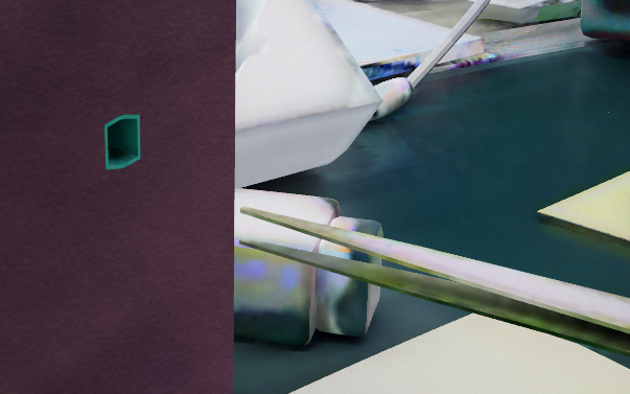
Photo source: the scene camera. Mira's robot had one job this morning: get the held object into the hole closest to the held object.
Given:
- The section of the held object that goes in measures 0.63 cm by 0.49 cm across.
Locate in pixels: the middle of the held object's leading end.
(240, 224)
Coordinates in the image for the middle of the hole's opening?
(122, 141)
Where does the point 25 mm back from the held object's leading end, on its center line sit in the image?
(386, 263)
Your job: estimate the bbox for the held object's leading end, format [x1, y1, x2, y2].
[237, 204, 243, 244]
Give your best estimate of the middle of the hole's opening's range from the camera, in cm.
21.3 cm
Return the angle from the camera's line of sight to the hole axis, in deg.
44
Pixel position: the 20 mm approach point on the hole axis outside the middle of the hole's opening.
(206, 172)
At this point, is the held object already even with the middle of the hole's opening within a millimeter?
no
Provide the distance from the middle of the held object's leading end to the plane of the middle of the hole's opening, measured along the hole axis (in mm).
25.3
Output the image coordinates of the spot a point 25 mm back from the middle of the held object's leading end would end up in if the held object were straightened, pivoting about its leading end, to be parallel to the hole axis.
(363, 273)
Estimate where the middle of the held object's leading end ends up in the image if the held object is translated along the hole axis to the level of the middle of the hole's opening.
(134, 182)
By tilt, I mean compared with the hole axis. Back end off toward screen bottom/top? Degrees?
Toward screen top, 6°
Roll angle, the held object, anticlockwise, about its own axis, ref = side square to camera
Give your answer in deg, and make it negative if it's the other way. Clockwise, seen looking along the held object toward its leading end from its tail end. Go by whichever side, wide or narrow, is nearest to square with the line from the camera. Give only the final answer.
27
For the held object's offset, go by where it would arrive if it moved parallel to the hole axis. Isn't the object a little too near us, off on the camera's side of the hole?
No
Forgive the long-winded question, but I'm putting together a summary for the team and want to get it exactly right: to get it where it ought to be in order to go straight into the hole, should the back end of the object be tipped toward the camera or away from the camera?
Toward
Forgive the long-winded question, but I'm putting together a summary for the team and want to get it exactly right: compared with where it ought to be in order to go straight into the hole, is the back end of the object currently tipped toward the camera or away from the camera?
Away
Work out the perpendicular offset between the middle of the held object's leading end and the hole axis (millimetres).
8.4
